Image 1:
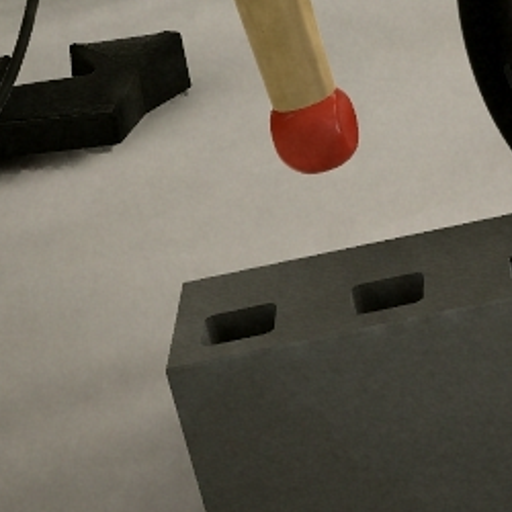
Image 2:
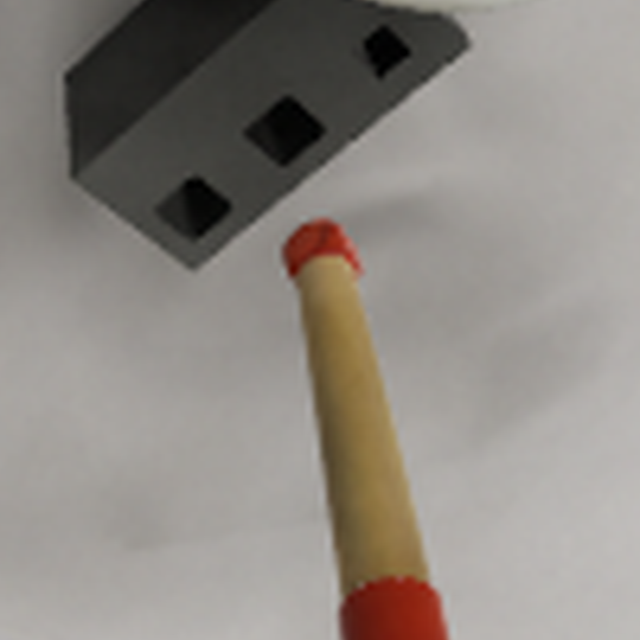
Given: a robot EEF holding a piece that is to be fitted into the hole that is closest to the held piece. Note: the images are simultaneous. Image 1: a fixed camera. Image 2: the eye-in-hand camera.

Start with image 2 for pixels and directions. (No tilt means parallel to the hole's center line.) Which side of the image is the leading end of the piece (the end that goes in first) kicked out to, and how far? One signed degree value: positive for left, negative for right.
-3°
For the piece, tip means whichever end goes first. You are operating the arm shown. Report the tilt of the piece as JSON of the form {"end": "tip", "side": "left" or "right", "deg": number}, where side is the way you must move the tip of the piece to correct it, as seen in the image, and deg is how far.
{"end": "tip", "side": "left", "deg": 3}
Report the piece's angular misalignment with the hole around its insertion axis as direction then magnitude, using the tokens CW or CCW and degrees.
CW 11
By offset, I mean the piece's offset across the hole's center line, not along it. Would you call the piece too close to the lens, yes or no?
No
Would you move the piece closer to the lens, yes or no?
Yes
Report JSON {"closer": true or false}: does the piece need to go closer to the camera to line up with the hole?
{"closer": true}
